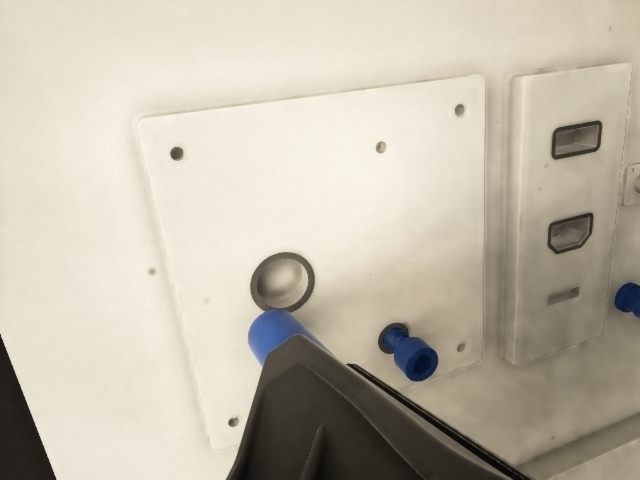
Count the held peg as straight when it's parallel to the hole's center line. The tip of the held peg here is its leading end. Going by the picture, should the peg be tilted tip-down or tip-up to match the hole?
tip-up

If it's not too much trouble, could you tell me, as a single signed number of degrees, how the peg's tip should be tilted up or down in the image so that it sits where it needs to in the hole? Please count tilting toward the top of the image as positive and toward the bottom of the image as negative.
+5°

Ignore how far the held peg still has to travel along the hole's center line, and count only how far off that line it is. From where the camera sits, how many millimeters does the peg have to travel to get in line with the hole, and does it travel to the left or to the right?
7.0 mm, to the right

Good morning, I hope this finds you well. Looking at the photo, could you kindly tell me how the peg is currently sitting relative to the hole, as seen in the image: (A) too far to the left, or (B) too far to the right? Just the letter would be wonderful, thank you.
A

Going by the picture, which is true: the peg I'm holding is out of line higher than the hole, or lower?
lower

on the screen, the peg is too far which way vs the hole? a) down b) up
a
